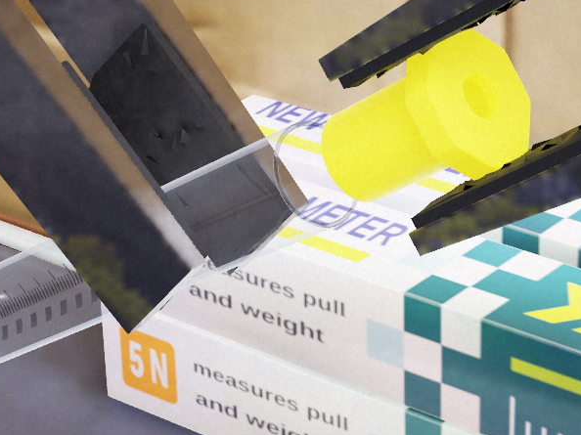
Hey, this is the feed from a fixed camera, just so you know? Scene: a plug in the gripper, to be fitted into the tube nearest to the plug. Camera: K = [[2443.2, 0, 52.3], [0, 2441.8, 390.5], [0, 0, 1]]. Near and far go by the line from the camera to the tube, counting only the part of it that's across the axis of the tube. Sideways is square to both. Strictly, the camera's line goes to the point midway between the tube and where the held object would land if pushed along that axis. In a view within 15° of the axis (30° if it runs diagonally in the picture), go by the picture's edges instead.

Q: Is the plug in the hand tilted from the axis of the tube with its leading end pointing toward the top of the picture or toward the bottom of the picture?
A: Down
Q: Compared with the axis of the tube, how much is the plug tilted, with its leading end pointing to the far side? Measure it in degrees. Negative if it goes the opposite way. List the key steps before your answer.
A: If it were straight, the plug would be seen about 45° from end-on
It's seen about 51° from end-on
Its back end leans 51 - 45 = 6° to the far side, so its leading end points to the near side
=> -6
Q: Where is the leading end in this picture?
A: x=354, y=158
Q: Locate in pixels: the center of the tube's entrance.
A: x=318, y=173
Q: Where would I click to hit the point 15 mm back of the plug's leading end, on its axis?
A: x=419, y=125
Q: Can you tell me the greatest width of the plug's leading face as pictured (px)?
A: 96 px
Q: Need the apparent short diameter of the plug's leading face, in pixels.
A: 61 px
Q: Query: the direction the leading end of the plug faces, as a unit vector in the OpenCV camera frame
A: [-0.61, 0.28, 0.74]
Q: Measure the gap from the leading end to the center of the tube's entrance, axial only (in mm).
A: 9.3 mm
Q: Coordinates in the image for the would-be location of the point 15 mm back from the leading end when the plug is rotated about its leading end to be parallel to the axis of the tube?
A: x=415, y=131
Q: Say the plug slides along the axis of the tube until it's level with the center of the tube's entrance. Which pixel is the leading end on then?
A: x=318, y=173
